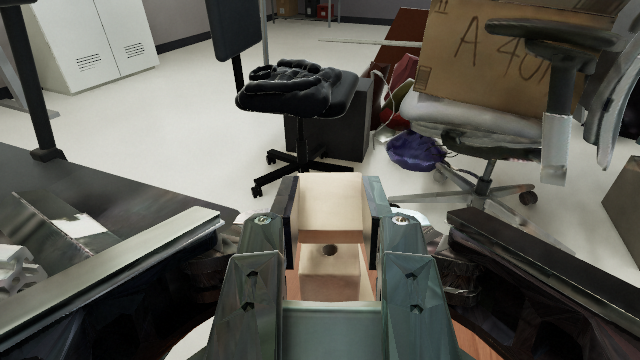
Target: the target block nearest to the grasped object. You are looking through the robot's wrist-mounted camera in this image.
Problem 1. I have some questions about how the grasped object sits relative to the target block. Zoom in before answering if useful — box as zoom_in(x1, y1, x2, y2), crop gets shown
zoom_in(250, 150, 380, 280)
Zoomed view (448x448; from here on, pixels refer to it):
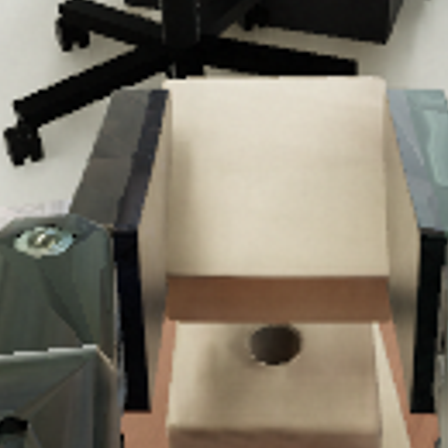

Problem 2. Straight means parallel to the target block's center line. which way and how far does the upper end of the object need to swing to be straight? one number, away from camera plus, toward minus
+21°

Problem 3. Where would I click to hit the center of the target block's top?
[274, 342]

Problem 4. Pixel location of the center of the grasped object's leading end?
[275, 224]

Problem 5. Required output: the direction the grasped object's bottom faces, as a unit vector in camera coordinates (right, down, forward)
[0.02, 0.56, 0.83]

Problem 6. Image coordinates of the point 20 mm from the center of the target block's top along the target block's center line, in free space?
[276, 239]

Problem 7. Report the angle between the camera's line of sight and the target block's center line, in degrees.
43°

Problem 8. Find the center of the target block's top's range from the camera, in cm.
16.5 cm

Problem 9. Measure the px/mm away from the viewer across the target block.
5.2

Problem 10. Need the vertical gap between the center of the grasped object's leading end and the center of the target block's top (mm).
21.3 mm

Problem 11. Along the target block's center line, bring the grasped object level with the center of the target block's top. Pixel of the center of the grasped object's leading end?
[273, 333]

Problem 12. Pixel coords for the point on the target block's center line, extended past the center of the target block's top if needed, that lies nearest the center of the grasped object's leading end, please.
[276, 232]

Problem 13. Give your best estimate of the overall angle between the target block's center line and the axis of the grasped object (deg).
21°

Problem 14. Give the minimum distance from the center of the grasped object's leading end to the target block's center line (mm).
1.7 mm
